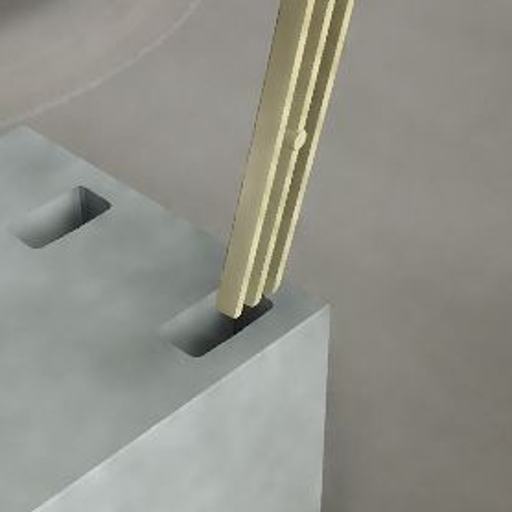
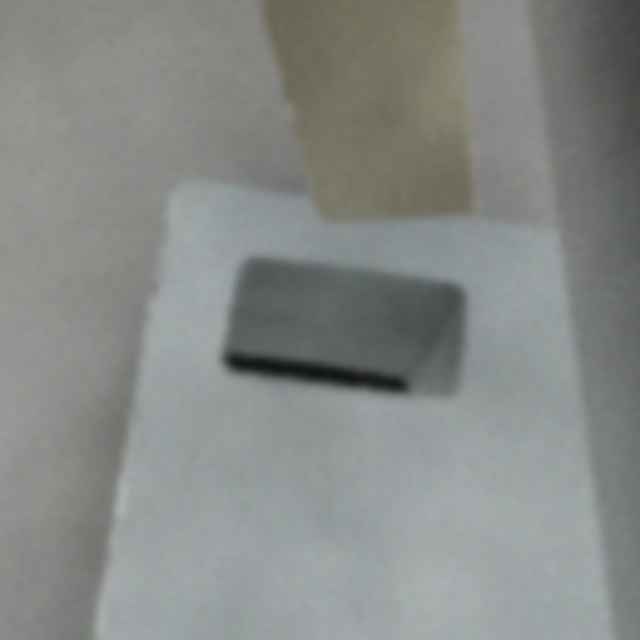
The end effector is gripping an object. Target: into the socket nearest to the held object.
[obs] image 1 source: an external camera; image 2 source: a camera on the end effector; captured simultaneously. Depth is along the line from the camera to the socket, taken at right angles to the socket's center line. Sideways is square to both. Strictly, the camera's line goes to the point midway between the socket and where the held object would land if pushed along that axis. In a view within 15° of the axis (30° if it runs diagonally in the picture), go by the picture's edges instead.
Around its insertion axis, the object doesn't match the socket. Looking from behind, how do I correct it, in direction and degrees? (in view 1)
Clockwise by 8°
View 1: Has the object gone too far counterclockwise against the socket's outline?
Yes
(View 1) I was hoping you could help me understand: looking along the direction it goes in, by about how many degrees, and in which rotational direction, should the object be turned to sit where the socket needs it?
8° clockwise
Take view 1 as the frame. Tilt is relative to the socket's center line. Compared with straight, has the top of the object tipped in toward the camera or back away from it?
It has tipped 5 degrees back away from the camera.
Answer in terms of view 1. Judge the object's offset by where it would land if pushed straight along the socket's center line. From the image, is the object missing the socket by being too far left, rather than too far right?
No
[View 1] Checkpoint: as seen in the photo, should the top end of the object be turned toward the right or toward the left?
left
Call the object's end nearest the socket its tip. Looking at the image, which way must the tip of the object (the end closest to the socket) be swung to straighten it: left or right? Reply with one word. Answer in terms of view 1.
right
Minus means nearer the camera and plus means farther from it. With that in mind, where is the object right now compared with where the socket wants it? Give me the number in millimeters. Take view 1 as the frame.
-5.7 mm
